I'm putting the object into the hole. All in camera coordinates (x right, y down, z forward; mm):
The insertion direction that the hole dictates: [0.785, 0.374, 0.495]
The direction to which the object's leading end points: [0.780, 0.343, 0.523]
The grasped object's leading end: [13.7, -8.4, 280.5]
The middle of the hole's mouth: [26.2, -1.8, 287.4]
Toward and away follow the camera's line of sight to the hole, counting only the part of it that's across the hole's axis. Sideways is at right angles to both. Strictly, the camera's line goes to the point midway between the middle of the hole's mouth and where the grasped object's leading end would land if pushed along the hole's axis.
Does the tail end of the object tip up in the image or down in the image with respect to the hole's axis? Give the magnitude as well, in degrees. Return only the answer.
down, 1°

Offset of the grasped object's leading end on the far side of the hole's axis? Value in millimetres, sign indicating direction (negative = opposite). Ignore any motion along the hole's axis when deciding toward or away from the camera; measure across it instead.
1.0

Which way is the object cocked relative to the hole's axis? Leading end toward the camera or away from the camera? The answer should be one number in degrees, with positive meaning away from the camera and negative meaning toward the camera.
2

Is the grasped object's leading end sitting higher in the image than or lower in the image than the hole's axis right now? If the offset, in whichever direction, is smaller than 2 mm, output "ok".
ok
